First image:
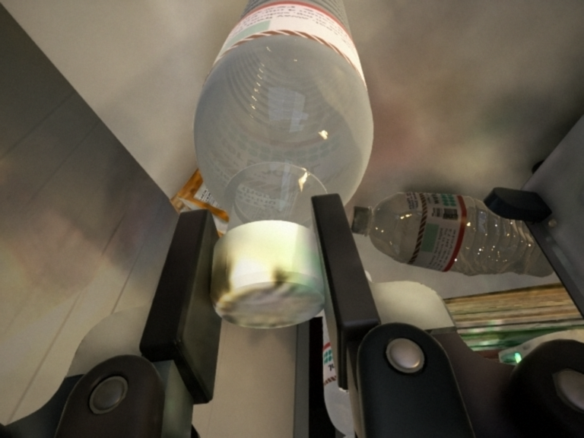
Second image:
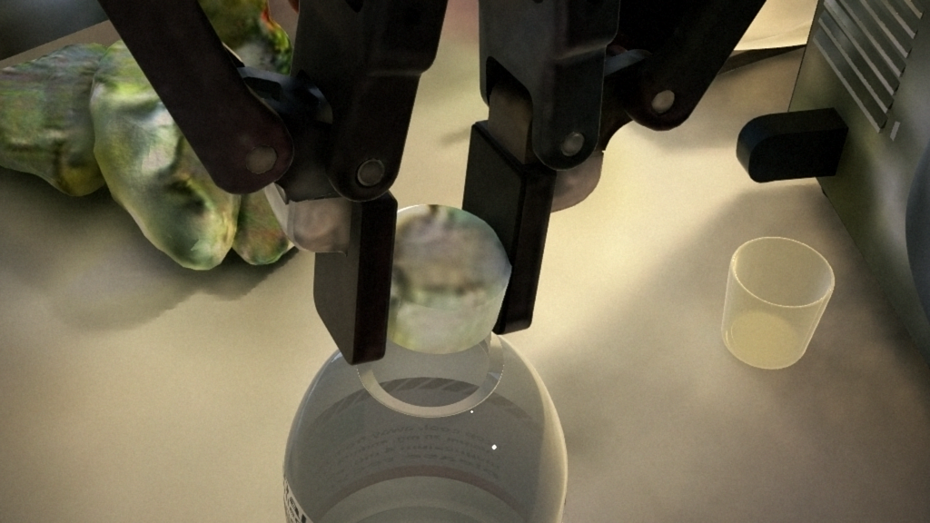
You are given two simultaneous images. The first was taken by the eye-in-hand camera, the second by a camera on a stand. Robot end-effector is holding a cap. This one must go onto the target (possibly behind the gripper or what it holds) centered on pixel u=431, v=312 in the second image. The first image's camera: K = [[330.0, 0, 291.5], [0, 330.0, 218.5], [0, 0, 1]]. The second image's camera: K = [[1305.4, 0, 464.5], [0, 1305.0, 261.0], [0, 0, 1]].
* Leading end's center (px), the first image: (269, 254)
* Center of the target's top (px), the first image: (272, 242)
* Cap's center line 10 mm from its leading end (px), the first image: (270, 291)
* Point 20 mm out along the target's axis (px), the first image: (264, 314)
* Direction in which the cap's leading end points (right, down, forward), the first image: [-0.08, -0.77, 0.63]
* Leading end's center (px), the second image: (429, 299)
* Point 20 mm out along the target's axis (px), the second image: (434, 237)
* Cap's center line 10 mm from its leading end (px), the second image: (438, 264)
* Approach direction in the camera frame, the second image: [-0.04, 0.72, 0.69]
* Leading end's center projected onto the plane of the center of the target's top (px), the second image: (429, 313)
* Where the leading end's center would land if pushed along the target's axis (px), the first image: (270, 242)

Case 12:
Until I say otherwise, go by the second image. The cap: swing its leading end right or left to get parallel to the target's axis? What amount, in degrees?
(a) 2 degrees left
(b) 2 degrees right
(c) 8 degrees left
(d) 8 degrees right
d

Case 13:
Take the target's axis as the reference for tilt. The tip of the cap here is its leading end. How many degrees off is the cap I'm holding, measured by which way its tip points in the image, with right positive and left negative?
-8°

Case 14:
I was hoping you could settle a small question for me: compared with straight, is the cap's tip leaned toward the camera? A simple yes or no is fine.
No

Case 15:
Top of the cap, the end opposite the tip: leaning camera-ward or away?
Camera-ward
